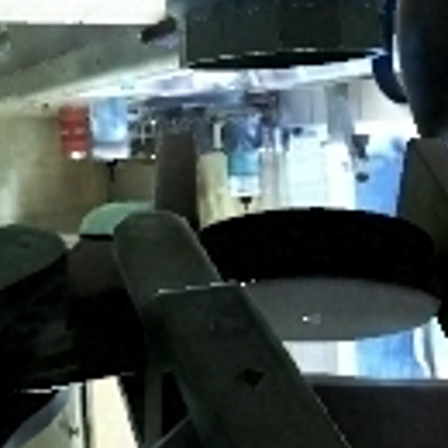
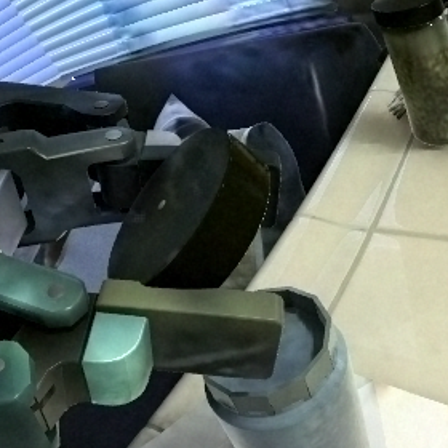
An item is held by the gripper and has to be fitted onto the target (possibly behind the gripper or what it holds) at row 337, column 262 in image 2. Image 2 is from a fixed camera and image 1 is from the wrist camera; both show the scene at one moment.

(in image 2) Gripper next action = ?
Tilt the item's tail end 26 deg right and 5 deg towards the camera, pivoting on its leading end. Shift the item 2.0 mm right and 2.8 mm towards the camera. Then push it straight on.
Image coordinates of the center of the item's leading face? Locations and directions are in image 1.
(307, 249)
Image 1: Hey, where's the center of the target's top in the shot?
(282, 60)
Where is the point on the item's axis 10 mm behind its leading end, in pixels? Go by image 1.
(309, 304)
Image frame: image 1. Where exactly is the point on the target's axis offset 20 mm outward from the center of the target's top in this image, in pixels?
(289, 167)
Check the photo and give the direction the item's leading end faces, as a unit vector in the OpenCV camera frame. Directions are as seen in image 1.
[0.03, -0.90, 0.44]
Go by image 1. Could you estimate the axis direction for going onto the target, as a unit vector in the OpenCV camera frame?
[-0.06, -1.00, 0.01]
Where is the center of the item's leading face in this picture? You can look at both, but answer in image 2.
(203, 234)
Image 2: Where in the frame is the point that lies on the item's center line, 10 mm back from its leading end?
(170, 211)
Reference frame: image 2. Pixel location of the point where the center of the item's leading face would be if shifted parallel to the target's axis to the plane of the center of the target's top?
(252, 334)
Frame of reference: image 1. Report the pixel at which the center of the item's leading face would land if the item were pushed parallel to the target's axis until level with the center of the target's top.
(294, 58)
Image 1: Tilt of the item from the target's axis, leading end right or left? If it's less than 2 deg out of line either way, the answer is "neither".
neither
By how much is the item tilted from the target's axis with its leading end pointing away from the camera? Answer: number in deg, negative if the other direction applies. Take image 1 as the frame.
26
